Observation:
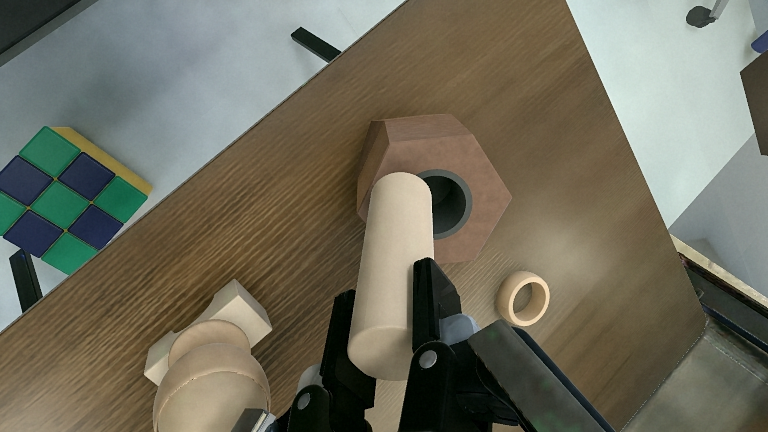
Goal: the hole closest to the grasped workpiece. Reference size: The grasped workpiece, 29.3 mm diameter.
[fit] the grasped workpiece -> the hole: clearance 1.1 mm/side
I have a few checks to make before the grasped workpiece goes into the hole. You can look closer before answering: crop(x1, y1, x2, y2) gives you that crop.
crop(230, 70, 560, 400)
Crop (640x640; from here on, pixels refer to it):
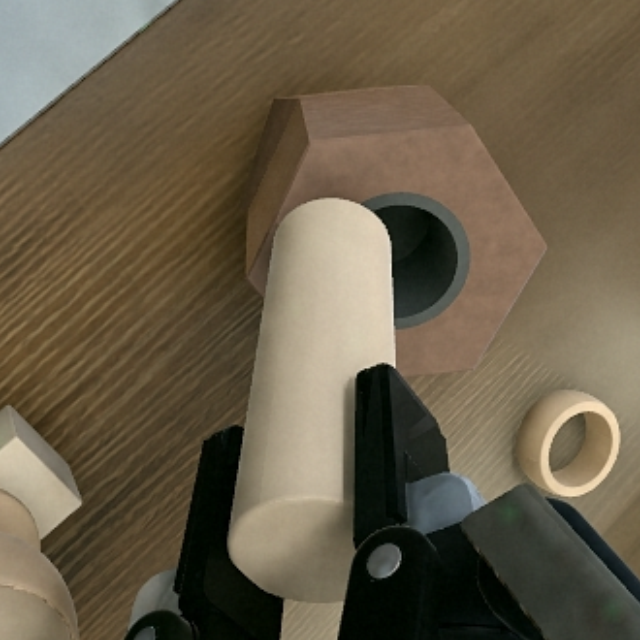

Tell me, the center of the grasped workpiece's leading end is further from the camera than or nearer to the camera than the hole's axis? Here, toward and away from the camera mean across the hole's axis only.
Nearer

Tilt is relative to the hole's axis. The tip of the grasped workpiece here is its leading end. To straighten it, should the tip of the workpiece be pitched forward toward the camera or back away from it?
The tip should be pitched back away from the camera.

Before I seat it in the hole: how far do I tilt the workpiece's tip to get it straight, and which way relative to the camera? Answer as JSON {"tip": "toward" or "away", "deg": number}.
{"tip": "away", "deg": 12}

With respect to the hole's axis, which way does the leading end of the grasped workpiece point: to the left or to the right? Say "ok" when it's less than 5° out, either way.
Right

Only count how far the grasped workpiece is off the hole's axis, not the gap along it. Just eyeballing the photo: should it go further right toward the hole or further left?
It should go further right.

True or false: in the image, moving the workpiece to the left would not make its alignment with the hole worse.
False
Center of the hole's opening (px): x=397, y=263
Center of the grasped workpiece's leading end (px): x=331, y=246
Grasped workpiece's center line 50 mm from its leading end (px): x=323, y=386
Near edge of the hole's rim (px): x=380, y=208
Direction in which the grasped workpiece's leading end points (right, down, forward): [0.06, -0.60, 0.79]
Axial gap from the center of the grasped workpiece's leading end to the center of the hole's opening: 4.1 mm
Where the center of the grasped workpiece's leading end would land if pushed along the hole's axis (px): x=330, y=241
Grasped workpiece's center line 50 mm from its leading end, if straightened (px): x=352, y=335
